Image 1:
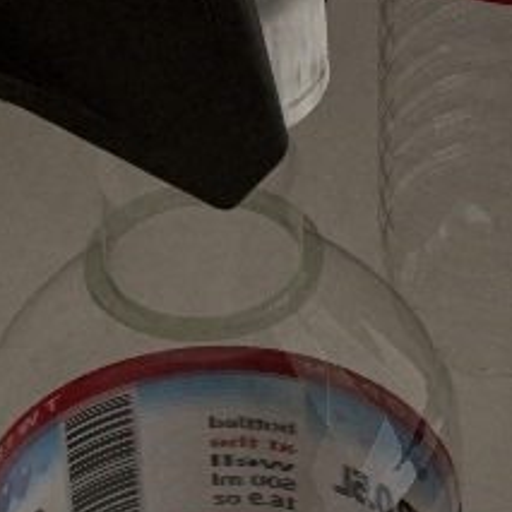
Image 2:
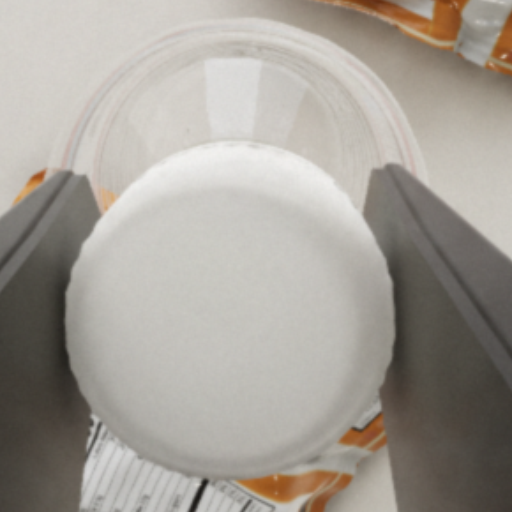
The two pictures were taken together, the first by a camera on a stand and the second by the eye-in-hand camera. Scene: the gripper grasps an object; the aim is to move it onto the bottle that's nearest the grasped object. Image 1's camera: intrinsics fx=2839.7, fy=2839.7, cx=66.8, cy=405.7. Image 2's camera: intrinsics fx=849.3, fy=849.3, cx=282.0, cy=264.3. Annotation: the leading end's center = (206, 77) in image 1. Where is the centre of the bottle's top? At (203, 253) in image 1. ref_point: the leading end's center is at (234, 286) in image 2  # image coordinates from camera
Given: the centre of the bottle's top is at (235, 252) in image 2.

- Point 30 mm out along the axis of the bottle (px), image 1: (191, 52)
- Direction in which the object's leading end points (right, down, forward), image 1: [0.10, 0.75, 0.65]
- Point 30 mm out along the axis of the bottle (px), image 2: (231, 310)
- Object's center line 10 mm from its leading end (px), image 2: (232, 315)
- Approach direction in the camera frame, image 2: [-0.04, -0.20, 0.98]
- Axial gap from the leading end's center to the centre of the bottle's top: 27 mm
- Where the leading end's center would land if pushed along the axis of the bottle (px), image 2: (237, 239)
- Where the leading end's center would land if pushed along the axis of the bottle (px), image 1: (215, 256)
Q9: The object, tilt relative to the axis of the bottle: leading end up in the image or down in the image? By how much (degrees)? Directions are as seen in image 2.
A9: 2° up
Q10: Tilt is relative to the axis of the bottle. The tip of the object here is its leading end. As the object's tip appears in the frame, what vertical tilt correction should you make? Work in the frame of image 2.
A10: Tip tilted down
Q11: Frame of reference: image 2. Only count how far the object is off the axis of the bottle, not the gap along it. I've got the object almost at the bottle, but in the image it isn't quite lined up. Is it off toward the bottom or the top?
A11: top
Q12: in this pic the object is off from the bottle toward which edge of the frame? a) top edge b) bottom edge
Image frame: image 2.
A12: a
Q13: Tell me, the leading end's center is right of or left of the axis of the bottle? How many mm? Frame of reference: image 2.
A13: 0 mm
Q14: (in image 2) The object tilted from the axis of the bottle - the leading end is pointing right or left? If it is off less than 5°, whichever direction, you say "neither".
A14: neither
